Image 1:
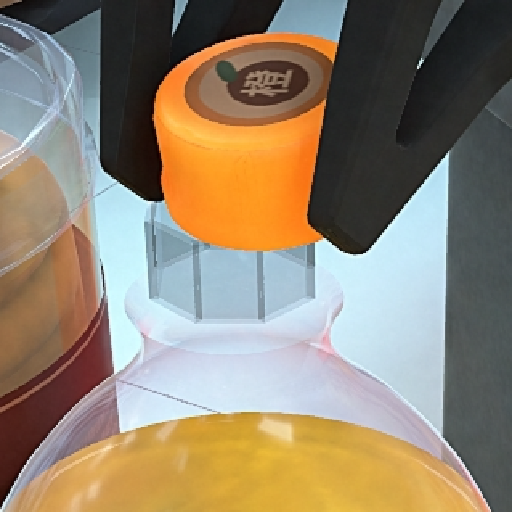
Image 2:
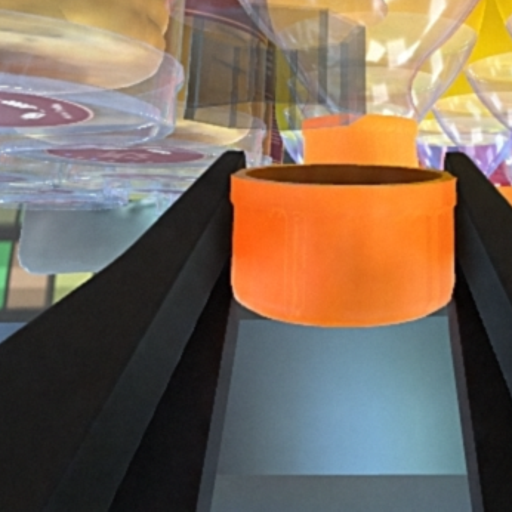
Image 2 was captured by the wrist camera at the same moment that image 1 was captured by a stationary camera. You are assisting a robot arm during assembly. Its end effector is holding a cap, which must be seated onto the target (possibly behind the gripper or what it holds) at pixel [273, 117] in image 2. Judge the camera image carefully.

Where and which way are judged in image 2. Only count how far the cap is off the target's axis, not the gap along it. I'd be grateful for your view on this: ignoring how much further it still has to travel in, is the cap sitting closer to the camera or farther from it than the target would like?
farther

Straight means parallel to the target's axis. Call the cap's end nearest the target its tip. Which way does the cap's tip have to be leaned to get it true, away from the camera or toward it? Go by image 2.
Away

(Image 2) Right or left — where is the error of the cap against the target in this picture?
Right
